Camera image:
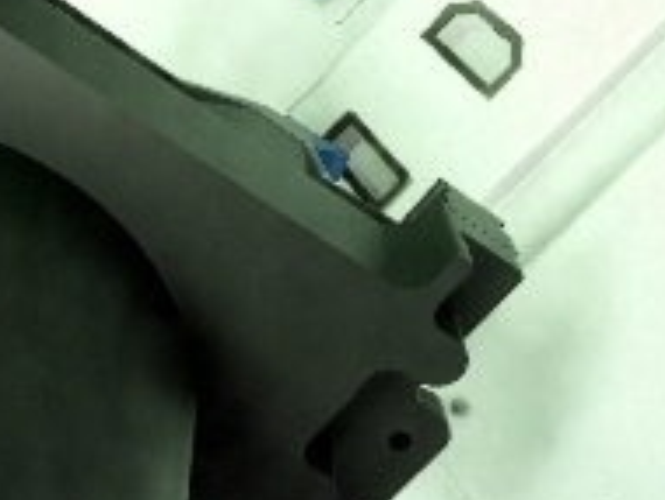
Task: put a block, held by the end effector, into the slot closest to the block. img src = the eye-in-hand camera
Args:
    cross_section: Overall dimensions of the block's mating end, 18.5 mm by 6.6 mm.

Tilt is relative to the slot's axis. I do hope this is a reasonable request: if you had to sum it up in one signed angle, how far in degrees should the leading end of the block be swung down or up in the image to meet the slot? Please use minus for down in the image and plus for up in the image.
-12°
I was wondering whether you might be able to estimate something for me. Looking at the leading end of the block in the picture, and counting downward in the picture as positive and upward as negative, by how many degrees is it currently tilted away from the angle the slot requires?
-12°
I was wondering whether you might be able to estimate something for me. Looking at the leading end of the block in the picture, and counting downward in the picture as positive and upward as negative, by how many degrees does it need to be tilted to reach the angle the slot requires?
+12°
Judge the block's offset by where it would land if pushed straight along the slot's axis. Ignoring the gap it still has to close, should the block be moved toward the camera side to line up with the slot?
Yes
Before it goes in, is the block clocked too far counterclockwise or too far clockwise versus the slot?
counterclockwise
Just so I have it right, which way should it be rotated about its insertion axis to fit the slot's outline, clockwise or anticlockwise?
Clockwise
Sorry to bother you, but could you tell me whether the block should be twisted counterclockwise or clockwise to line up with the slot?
Clockwise
